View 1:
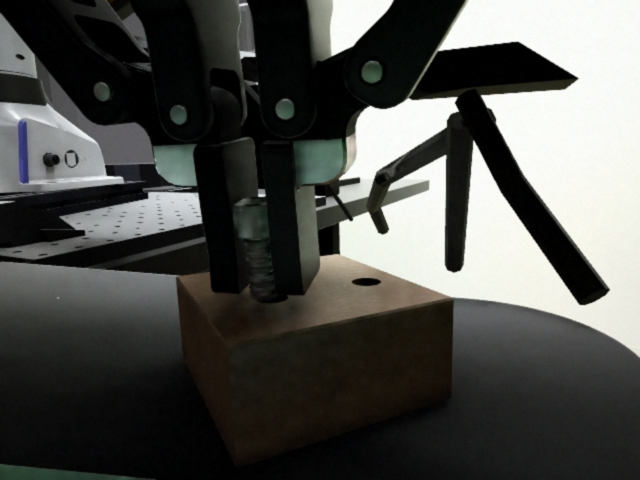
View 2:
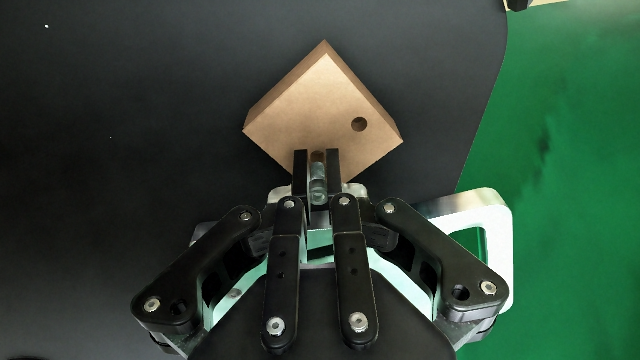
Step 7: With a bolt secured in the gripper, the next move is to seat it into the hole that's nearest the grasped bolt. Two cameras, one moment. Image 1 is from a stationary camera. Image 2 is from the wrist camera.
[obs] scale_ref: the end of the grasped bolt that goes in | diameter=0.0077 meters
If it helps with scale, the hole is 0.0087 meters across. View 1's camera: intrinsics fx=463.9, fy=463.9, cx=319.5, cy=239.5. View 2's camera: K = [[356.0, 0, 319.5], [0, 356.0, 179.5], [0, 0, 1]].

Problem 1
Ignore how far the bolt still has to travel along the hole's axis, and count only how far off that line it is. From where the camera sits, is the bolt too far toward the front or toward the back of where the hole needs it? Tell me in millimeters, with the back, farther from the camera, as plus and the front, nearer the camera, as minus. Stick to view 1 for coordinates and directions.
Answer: -5 mm
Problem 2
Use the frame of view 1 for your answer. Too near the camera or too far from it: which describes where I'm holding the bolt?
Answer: Too near the camera.
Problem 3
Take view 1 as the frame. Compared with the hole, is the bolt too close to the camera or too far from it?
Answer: Too close
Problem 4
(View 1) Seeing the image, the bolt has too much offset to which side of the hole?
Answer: The left
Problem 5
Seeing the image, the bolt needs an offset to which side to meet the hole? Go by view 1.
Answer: The right
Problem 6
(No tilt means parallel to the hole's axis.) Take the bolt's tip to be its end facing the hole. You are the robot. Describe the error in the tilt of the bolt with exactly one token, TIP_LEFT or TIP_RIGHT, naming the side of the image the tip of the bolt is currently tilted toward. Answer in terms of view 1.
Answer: TIP_RIGHT
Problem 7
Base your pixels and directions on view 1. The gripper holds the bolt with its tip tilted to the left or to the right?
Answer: The tip is tilted to the right.
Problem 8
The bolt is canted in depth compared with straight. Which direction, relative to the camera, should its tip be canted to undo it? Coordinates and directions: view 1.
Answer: Toward the camera
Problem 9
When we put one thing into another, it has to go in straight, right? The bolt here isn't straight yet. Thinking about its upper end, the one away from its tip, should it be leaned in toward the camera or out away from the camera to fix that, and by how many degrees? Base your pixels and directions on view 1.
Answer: Out away from the camera, 6 degrees.
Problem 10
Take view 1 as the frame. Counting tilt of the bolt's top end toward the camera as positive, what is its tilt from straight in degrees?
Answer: 6°
